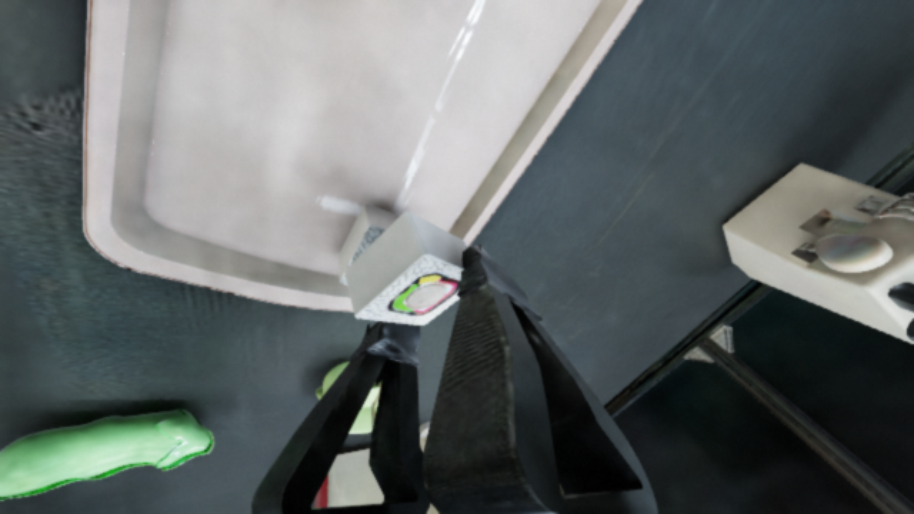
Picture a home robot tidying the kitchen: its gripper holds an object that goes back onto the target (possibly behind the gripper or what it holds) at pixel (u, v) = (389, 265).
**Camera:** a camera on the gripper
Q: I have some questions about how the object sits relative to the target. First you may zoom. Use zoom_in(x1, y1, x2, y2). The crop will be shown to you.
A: zoom_in(210, 90, 490, 370)
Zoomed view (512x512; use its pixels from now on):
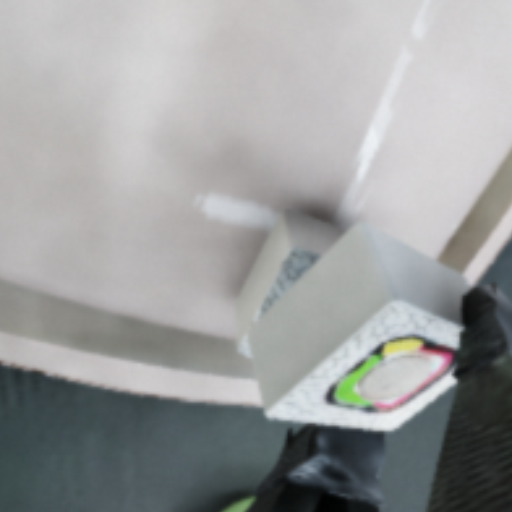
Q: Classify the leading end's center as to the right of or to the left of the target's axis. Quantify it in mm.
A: 9 mm right
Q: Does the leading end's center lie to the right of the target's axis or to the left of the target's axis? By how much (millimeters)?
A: 9 mm right
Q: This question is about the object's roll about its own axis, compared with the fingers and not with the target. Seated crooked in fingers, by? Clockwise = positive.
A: +5°
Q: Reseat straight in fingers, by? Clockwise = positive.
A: -5°
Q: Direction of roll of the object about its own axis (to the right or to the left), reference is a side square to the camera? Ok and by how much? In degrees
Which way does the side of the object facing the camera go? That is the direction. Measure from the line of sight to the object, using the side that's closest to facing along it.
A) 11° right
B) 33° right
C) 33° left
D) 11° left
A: C
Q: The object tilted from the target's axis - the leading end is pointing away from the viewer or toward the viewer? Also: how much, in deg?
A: 14° toward
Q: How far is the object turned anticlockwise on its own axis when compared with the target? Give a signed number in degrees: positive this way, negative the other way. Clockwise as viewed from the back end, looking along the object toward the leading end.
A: -12
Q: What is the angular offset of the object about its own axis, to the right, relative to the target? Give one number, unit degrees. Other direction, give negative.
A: 12
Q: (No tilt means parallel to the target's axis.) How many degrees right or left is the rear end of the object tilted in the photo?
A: 3° right.
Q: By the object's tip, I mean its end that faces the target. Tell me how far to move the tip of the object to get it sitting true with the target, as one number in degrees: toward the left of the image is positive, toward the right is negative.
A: -3°
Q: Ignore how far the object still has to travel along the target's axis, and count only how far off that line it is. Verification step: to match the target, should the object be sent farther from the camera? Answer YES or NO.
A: YES
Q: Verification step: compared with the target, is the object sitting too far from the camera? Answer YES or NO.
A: NO
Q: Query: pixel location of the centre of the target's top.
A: (328, 321)
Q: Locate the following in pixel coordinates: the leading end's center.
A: (362, 301)
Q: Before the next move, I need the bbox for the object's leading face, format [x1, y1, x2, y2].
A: [241, 215, 468, 363]
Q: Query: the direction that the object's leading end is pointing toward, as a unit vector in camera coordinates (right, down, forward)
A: [-0.39, -0.75, 0.53]
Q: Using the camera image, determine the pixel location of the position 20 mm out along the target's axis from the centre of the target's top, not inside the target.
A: (341, 372)
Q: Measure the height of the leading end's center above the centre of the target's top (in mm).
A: 20
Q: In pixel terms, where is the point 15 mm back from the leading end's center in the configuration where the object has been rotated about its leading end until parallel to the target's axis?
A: (377, 345)
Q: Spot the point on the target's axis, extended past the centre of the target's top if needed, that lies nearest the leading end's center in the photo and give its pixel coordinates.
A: (341, 372)
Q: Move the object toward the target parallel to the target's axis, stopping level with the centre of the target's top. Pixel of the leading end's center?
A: (346, 254)
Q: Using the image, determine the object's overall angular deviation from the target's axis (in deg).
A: 14
